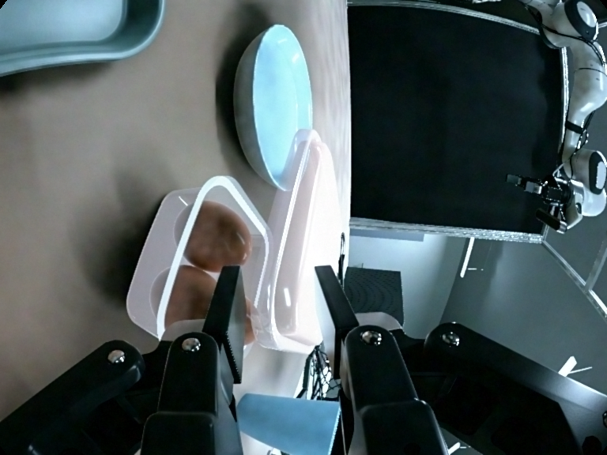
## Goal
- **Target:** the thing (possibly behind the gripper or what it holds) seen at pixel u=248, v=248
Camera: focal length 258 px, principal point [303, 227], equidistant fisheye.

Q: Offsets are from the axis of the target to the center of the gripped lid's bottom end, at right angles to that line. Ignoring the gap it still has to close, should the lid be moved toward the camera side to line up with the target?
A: Yes
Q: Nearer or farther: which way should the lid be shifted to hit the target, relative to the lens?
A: Nearer
